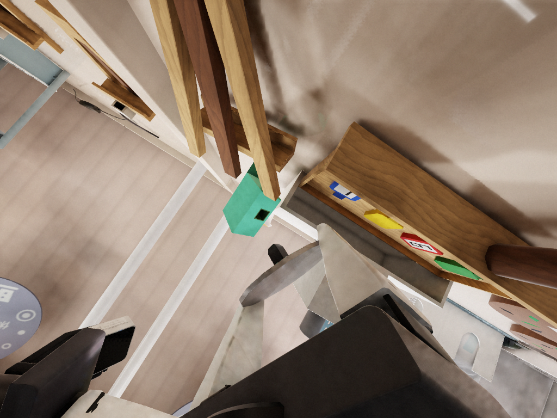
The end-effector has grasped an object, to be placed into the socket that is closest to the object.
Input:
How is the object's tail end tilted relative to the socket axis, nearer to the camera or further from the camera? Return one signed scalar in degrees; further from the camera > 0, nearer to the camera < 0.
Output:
12
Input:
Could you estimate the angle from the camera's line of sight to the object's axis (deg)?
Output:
70 deg
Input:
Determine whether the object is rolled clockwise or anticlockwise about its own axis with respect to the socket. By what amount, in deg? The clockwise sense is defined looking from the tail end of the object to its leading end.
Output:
Unclear from this view: probably between 20 deg clockwise and 14 deg anticlockwise. A closer look or another angle would help.
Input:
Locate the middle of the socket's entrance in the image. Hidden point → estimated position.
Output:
(262, 215)
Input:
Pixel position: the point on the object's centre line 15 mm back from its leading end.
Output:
(282, 262)
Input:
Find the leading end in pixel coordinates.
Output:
(273, 246)
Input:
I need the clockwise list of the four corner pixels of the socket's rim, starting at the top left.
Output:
(261, 209), (269, 212), (263, 220), (254, 218)
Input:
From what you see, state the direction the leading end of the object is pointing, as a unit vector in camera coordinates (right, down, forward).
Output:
[-0.51, -0.70, 0.50]
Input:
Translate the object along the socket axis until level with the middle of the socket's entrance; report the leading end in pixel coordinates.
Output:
(256, 218)
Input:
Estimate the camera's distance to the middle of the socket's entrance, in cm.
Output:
15.6 cm
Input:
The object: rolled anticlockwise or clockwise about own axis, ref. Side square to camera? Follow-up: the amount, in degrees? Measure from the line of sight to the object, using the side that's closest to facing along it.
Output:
Unclear from this view: somewhere between 11 deg anticlockwise and 44 deg anticlockwise. I'd look again from closer, or from another side.
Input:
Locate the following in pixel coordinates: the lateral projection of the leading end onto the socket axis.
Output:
(279, 241)
